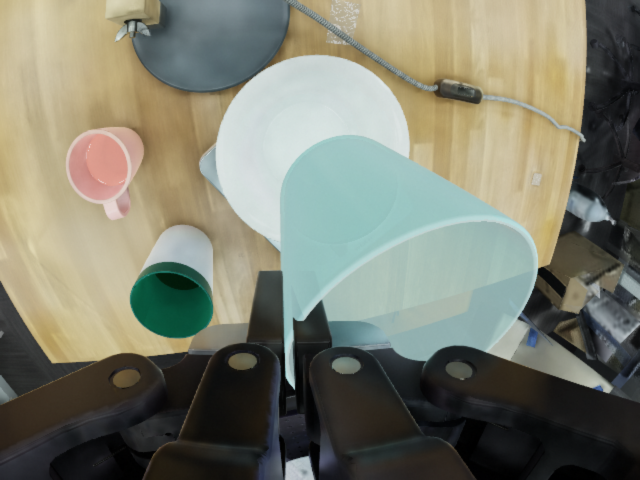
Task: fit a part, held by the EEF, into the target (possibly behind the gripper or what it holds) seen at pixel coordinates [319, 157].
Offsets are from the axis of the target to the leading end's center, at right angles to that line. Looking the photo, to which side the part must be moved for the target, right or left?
Right
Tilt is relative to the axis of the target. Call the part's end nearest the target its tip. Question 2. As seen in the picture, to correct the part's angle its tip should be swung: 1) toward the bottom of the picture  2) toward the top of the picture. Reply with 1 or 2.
1
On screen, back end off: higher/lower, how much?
Lower, 8°
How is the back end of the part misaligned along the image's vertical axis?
Tilted down
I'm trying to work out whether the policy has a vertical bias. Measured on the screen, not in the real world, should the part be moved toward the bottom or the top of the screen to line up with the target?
Bottom
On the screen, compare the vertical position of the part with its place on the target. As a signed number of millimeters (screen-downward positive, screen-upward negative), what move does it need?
+8.7 mm
